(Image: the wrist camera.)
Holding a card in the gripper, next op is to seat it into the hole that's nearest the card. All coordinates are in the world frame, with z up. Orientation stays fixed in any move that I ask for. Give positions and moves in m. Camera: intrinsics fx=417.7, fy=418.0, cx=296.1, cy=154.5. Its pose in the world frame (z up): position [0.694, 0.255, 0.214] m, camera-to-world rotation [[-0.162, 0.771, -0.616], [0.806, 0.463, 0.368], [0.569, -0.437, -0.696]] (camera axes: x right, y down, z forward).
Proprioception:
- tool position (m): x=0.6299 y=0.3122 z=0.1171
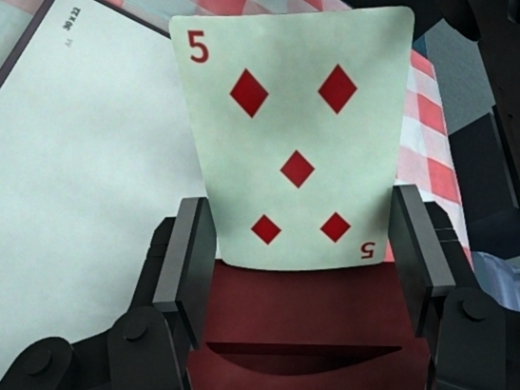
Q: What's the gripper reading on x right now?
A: 0.6299

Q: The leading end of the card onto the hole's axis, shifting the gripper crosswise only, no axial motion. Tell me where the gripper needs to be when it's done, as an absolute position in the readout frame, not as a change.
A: x=0.6583 y=0.3156 z=0.1196
